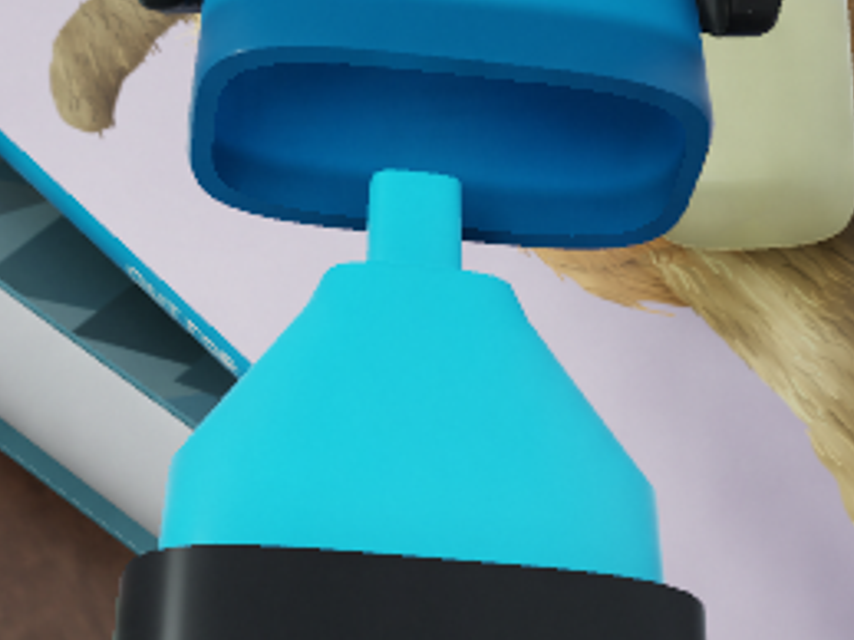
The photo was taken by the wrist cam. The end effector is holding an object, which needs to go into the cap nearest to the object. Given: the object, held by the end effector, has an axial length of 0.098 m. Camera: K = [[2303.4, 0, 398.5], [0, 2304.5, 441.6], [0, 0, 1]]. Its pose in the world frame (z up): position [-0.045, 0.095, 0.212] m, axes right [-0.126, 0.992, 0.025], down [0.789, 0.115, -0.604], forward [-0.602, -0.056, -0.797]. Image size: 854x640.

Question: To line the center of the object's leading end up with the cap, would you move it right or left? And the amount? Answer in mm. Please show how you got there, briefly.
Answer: Leading end at [415, 171], cap at [448, 152]
Gap along the axis ≈ 0.7 mm
Pushed straight in, it lands at [415, 161]
Its miss has a component of 33.1 px left
Scale that way ≈ 19.24 px/mm
Offset = 33.1 / 19.24 = 1.7 mm
Answer: right, 1.7 mm

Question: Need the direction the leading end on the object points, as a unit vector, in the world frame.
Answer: [-0.98, -0.11, 0.15]

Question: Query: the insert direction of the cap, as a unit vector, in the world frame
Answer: [-0.99, -0.12, 0.02]

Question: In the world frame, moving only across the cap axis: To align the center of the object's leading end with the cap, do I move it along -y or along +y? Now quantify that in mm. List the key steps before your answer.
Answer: Move right ≈ 1.7 mm, along [-0.12, 0.99, 0.04]
Move to the far side ≈ -0.7 mm, along [-0.02, 0.03, -1.00]
y: 1.7 × 0.99 + -0.7 × 0.03 = 1.7 mm
Answer: +y, 1.7 mm

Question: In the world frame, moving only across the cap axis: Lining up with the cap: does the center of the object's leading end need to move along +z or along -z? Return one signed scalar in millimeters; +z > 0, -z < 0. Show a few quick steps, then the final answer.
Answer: Move right ≈ 1.7 mm, along [-0.12, 0.99, 0.04]
Move to the far side ≈ -0.7 mm, along [-0.02, 0.03, -1.00]
z: 1.7 × 0.04 + -0.7 × -1.0 = 0.8 mm
Answer: 0.8

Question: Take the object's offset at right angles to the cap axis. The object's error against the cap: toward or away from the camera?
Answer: Away

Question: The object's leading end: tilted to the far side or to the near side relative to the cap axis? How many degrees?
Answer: near side, 8 degrees

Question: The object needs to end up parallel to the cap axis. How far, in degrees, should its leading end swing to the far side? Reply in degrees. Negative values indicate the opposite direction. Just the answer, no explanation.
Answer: 8

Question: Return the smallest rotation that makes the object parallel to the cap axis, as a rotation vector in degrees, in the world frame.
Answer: [1, -7, 0]

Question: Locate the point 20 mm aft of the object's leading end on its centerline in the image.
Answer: [409, 515]

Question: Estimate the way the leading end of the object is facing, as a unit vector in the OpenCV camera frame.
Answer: [0.02, -0.88, 0.48]

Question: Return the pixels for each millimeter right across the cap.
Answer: 19.3

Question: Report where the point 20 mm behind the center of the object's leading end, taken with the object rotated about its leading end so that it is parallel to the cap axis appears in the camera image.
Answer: [413, 487]

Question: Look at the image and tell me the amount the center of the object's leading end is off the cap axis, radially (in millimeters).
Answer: 1.9 mm
